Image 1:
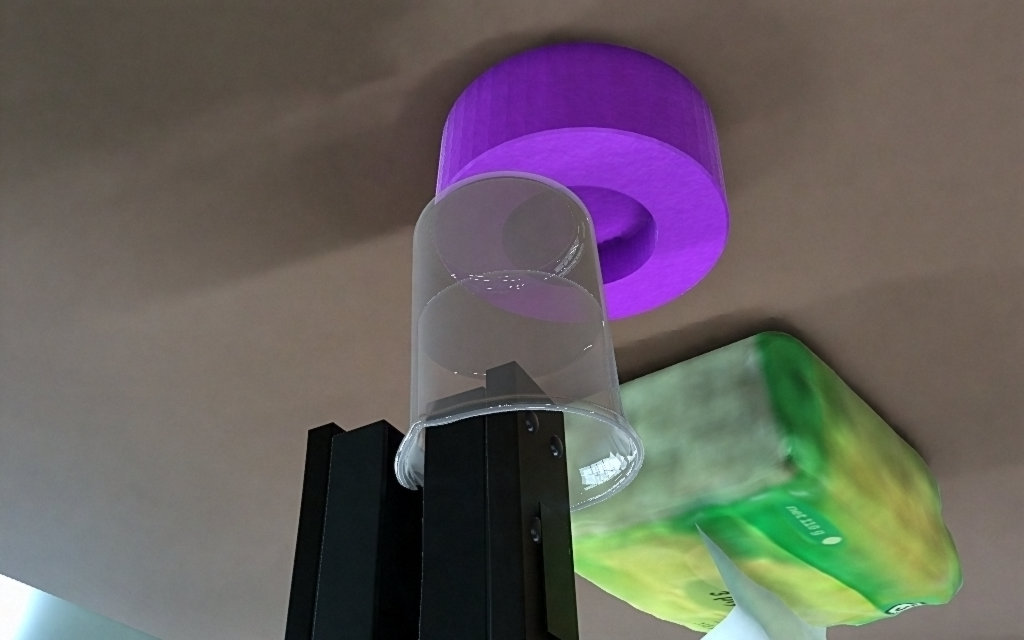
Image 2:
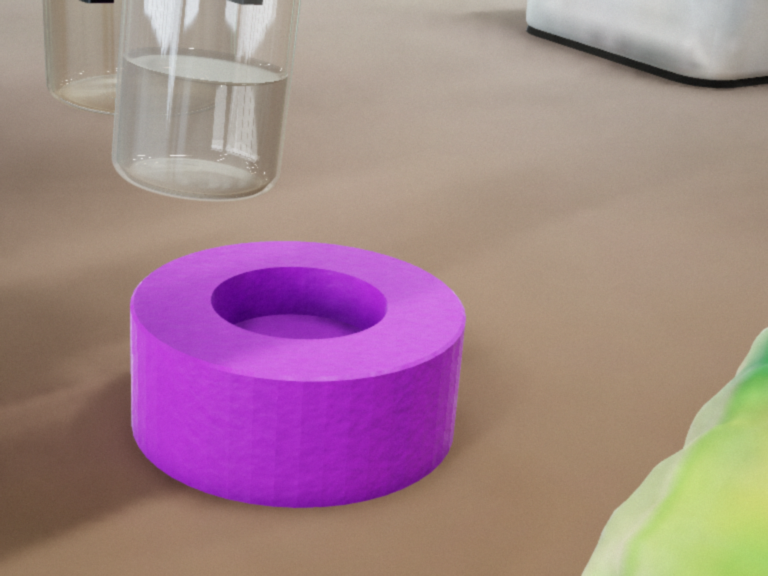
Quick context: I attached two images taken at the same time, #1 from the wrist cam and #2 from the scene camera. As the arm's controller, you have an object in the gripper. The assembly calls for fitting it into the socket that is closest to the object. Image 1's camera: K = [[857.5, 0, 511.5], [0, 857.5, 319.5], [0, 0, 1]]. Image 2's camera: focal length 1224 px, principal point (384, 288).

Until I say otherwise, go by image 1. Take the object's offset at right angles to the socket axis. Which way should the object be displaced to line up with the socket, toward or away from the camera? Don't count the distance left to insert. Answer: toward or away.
away

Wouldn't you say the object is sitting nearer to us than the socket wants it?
Yes

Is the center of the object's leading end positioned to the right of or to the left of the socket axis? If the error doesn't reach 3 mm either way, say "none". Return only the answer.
Left

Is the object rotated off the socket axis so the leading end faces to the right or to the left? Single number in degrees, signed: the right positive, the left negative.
-5

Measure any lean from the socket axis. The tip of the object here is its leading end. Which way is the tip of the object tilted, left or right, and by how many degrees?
Left, 5 degrees

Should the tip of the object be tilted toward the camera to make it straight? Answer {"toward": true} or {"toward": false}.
{"toward": true}

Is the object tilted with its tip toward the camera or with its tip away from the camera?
It's tilted 2° with its tip away from the camera.
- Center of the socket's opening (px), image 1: (579, 240)
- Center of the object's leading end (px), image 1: (503, 228)
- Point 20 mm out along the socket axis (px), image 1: (580, 313)
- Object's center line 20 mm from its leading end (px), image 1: (509, 312)
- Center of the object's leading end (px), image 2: (195, 181)
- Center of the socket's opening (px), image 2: (300, 300)
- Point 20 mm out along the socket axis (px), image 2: (304, 204)
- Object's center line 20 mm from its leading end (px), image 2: (204, 84)
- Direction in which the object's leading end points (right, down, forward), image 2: [-0.14, 0.93, 0.34]
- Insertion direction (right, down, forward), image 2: [-0.07, 0.92, 0.39]
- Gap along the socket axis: 17 mm
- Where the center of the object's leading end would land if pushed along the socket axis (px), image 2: (194, 261)
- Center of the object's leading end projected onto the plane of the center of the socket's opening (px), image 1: (506, 162)
